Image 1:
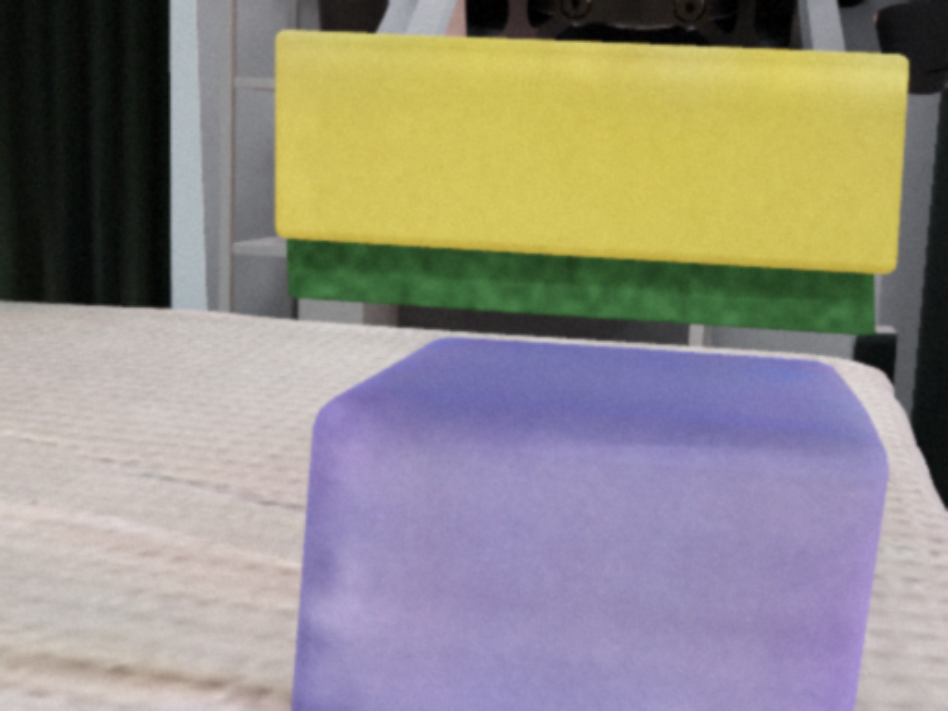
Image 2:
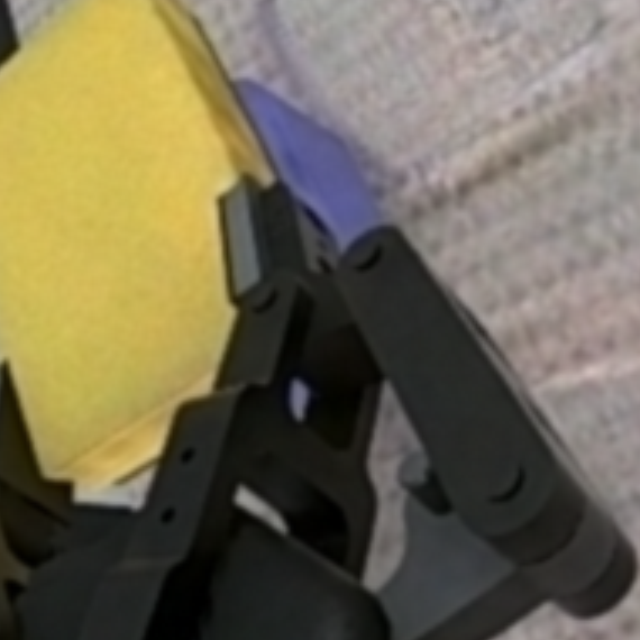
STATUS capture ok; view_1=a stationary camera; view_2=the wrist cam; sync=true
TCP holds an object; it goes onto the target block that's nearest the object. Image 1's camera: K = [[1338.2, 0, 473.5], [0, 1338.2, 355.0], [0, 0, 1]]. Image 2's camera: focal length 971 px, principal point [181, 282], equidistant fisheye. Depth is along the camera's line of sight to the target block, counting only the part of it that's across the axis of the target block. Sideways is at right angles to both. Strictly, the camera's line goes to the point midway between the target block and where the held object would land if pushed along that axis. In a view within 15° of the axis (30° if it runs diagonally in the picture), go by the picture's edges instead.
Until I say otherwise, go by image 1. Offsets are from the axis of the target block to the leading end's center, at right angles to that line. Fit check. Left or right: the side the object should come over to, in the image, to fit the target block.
Right

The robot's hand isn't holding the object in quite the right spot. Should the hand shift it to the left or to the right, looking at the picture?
It should shift it to the right.

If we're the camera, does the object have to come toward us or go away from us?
toward us

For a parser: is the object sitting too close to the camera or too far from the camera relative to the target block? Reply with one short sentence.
It is too far from the camera.
